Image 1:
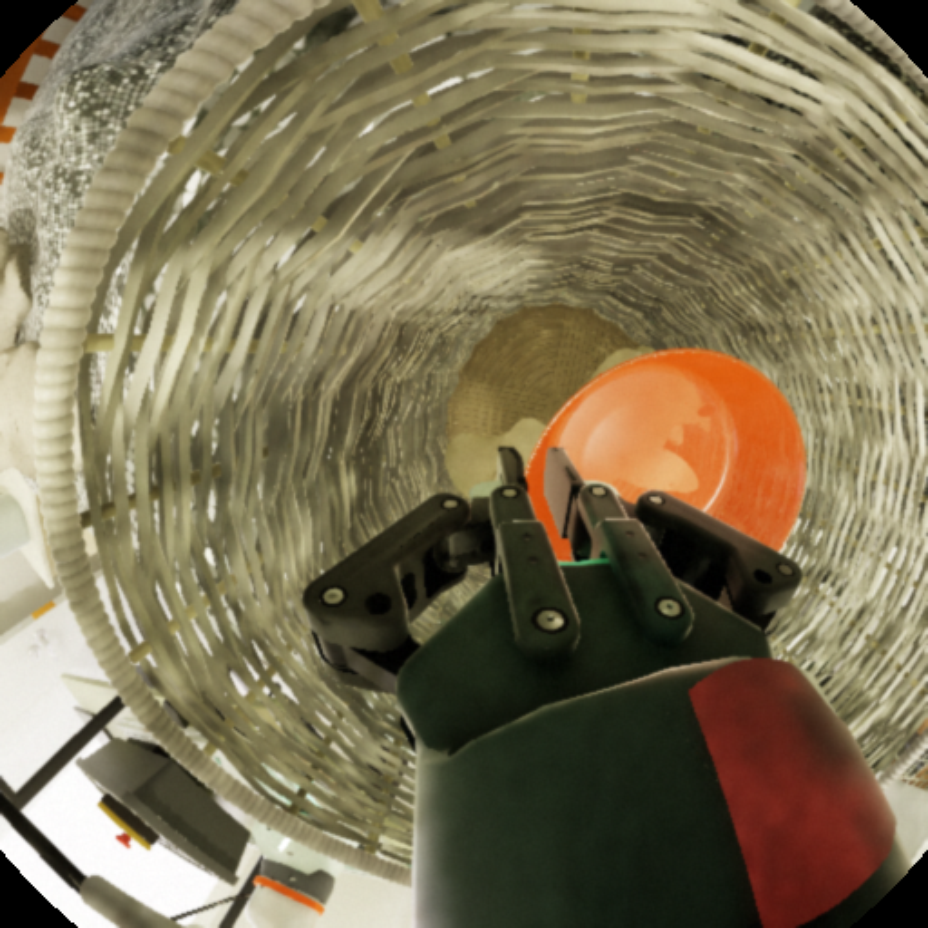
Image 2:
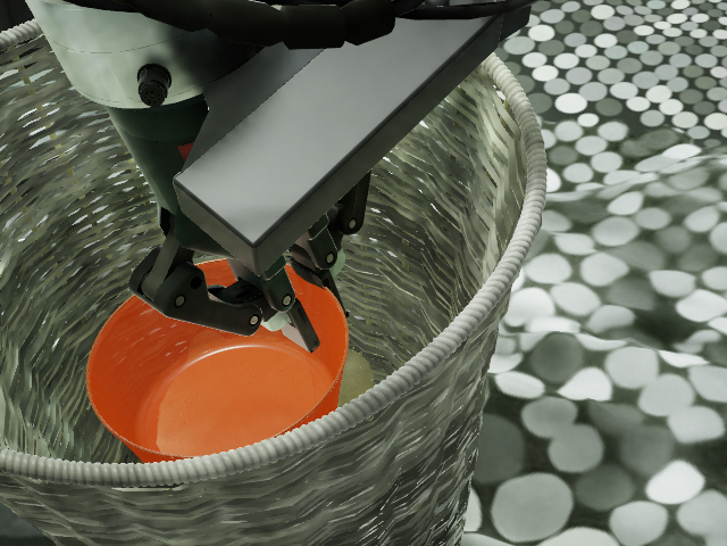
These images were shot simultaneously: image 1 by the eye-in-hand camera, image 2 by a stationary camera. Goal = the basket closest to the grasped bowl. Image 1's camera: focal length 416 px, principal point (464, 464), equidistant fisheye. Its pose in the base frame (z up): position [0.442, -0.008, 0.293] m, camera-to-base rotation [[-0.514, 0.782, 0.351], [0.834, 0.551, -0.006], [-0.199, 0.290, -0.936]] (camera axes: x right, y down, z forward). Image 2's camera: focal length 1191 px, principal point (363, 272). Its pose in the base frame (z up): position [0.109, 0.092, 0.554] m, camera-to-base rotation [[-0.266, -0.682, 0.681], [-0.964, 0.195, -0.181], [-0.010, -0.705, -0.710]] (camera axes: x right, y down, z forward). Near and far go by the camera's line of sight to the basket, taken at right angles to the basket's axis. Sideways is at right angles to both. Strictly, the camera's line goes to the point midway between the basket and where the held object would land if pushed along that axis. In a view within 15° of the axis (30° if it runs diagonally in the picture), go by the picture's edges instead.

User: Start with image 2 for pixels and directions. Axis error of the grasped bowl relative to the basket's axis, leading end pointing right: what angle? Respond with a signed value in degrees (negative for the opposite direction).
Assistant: 6

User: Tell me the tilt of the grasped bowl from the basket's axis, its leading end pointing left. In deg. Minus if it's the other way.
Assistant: -6

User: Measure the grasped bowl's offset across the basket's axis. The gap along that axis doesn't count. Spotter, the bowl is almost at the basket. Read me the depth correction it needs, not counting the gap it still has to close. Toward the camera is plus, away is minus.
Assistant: -21.1 mm
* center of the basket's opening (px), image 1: (604, 483)
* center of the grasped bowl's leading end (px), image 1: (644, 463)
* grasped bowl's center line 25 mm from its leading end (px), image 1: (660, 487)
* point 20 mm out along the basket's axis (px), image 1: (609, 498)
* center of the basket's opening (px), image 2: (245, 391)
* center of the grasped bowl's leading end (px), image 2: (237, 416)
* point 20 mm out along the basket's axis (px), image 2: (242, 364)
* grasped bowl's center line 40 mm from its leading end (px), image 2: (220, 360)
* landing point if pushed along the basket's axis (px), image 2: (239, 426)
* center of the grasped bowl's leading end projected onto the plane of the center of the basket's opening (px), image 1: (641, 458)

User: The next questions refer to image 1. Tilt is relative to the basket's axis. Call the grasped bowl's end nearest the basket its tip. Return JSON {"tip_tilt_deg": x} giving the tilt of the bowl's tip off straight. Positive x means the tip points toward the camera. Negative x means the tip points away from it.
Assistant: {"tip_tilt_deg": 7}

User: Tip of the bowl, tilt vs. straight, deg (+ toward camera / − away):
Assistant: 7°
